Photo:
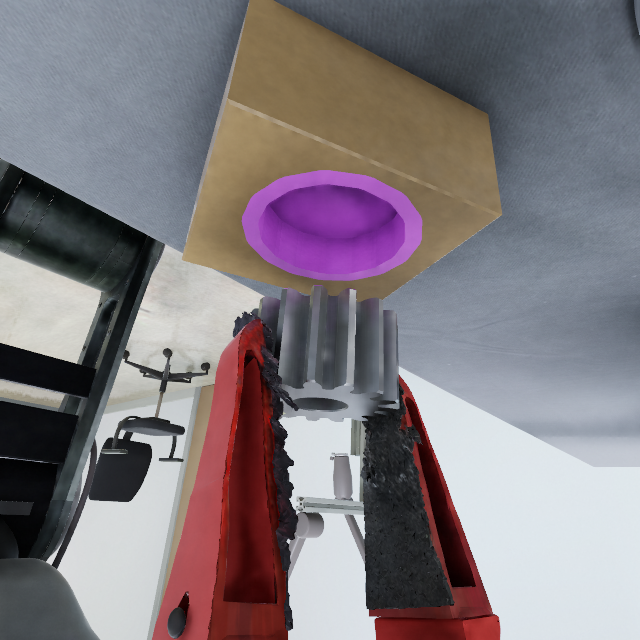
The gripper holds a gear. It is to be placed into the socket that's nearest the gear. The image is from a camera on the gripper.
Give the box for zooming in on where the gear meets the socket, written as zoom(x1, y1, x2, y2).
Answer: zoom(170, 130, 520, 480)
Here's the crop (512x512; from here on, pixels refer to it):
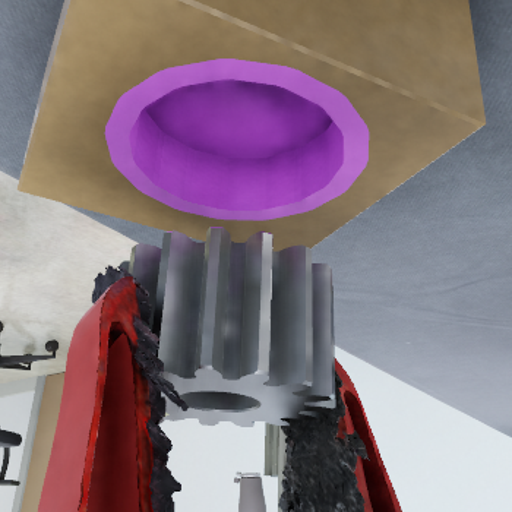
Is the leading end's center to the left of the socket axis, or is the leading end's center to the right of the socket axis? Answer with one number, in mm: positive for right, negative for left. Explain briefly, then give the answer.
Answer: Leading end at (226, 279), socket at (236, 155)
Gap along the axis ≈ 24.9 mm
Pushed straight in, it lands at (233, 175)
Its miss has a component of 1.4 px left
Scale that way ≈ 4.72 px/mm
Offset = 1.4 / 4.72 = 0.3 mm
So: -0.3
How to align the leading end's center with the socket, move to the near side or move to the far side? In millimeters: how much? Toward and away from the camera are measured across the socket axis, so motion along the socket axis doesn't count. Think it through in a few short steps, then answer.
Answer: Leading end at (226, 279), socket at (236, 155)
Gap along the axis ≈ 24.9 mm
Pushed straight in, it lands at (233, 175)
Its miss has a component of 19.4 px to the far side
Scale that way ≈ 2.74 px/mm
Offset = 19.4 / 2.74 = 7.1 mm
So: near side, 7.1 mm
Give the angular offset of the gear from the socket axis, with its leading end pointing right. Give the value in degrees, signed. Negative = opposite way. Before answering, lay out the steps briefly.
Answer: Leading end at (226, 279)
20 mm back along its center line: (220, 376)
If it were straight, that would be at (219, 376)
The difference has a component of 0.4 px right
At about 5.36 px/mm, that's 0.4 / 5.36 = 0.1 mm
Its back end leans asin(0.1 / 20) = 0° that way
So: 0
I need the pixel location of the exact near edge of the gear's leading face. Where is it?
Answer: (229, 225)
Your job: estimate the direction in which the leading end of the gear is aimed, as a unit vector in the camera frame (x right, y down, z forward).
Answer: [0.06, -0.90, 0.43]
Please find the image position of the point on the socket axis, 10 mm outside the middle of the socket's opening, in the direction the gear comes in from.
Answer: (233, 197)
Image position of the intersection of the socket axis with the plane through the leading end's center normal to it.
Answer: (229, 264)
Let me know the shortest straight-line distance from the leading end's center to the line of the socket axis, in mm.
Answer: 7.1 mm
